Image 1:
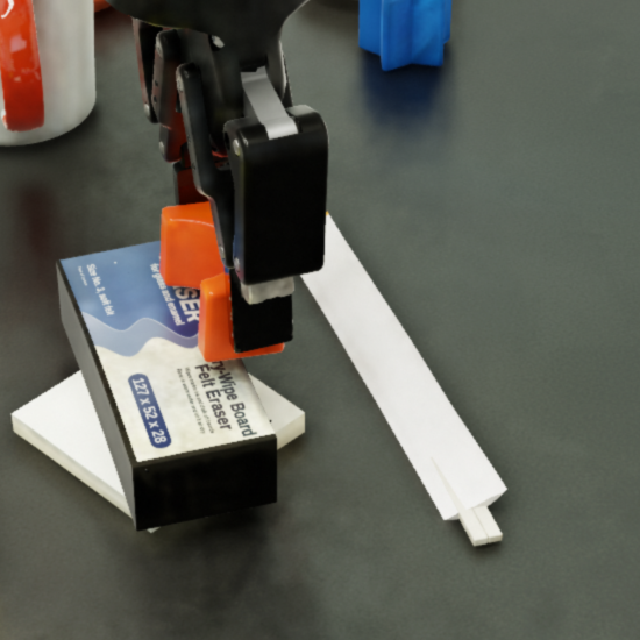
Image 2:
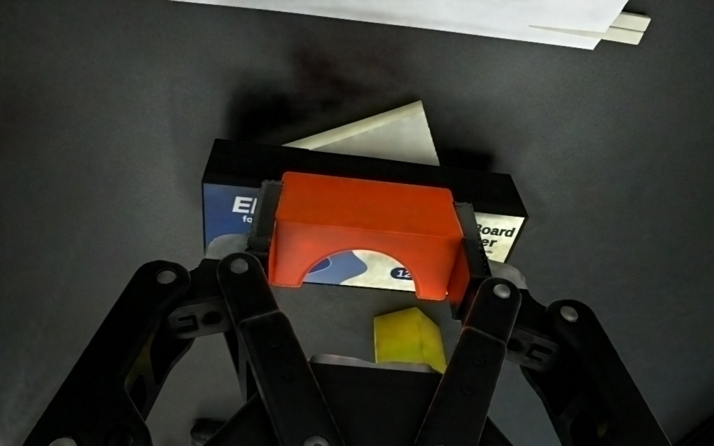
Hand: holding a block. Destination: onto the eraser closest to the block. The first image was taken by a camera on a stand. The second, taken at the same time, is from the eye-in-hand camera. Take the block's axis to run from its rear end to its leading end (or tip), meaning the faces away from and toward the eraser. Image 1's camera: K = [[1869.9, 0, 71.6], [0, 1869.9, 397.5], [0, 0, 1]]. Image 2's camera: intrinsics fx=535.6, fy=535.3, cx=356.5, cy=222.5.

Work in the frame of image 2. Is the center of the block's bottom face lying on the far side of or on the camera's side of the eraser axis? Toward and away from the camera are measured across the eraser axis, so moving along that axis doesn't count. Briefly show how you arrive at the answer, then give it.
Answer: Image 2: leading end at (363, 212), eraser at (363, 247)
Image 1: leading end at (219, 312), eraser at (161, 343)
Let g be the gap along the axis, d the offset away from image 2's camera, and s the offset to the right in image 2
s ≈ 0.8 mm
In image 2 it looks -13.3 mm out along the axis: 0.69 g + 0.72 d = -13.3
In image 1 it looks 9.6 mm out along the axis: 0.79 g - 0.24 d - 0.57 s = 9.6
Solving: g = 5.5 mm, d = -23.8 mm
So: camera's side
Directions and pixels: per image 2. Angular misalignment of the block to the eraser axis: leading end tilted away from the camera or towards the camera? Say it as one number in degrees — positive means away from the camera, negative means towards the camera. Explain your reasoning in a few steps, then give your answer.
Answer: Leading end at (363, 212)
20 mm back along its center line: (364, 244)
If it were straight, that would be at (365, 249)
The difference has a component of 4.2 px towards the camera
At about 2.1 px/mm, that's 4.2 / 2.1 = 2.0 mm
Its rear end leans asin(2.0 / 20) = 6° that way, so its leading end points away from the camera
So: 6
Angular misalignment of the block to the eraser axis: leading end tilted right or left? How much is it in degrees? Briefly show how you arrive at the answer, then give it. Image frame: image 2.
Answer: Leading end at (363, 212)
20 mm back along its center line: (364, 244)
If it were straight, that would be at (365, 249)
The difference has a component of 1.0 px left
At about 2.91 px/mm, that's 1.0 / 2.91 = 0.3 mm
Its rear end leans asin(0.3 / 20) = 1° that way, so its leading end points right
So: 1 degree right
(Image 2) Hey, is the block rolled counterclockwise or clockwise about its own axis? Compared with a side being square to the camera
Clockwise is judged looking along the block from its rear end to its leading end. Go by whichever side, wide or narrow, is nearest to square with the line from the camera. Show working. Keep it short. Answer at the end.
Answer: Across its leading end, its midline runs from (281, 203) to (442, 220)
Square to the camera, that would run from (281, 214) to (444, 209)
So it's rolled about 9° clockwise
So: clockwise
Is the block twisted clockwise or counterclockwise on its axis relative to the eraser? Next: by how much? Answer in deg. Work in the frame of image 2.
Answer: 1 degree counterclockwise
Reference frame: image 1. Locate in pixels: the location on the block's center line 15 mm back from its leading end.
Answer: (221, 277)
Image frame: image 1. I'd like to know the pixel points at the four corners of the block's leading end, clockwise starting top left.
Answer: (158, 273), (233, 263), (284, 353), (205, 364)
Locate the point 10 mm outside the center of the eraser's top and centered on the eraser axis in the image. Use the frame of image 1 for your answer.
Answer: (159, 321)
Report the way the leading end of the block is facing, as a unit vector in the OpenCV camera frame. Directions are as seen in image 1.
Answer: [0.00, 0.80, 0.59]
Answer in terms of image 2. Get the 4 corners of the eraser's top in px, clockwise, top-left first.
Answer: (201, 180), (533, 215), (492, 300), (205, 277)
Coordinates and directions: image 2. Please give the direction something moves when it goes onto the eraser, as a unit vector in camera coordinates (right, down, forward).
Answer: [-0.03, -0.66, 0.75]
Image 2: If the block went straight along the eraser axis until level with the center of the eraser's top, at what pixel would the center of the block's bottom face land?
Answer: (362, 202)
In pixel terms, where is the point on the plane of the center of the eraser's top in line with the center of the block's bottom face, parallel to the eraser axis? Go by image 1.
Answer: (220, 324)
